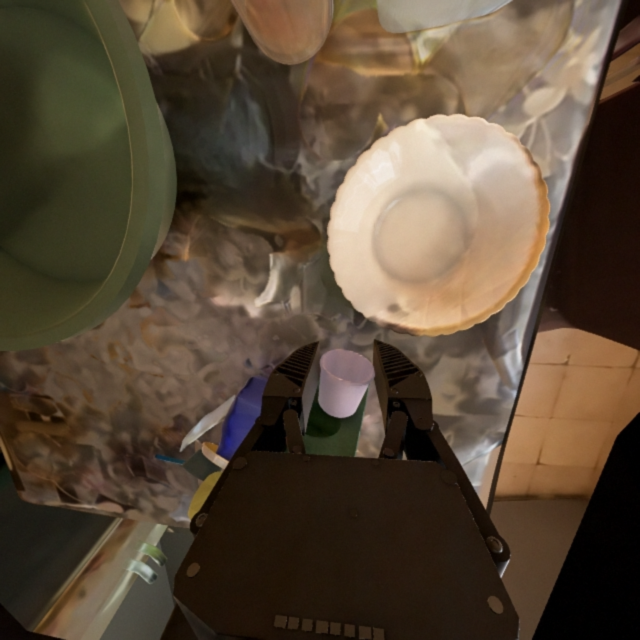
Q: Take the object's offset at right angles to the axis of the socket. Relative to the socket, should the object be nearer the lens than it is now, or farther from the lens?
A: Nearer
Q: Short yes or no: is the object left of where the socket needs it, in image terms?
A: No
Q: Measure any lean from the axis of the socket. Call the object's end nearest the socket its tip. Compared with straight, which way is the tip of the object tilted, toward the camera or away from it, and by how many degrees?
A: Away from the camera, 8°
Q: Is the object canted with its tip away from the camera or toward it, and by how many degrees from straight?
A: Tip away from the camera, 8°
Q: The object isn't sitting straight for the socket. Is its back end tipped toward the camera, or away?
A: Toward
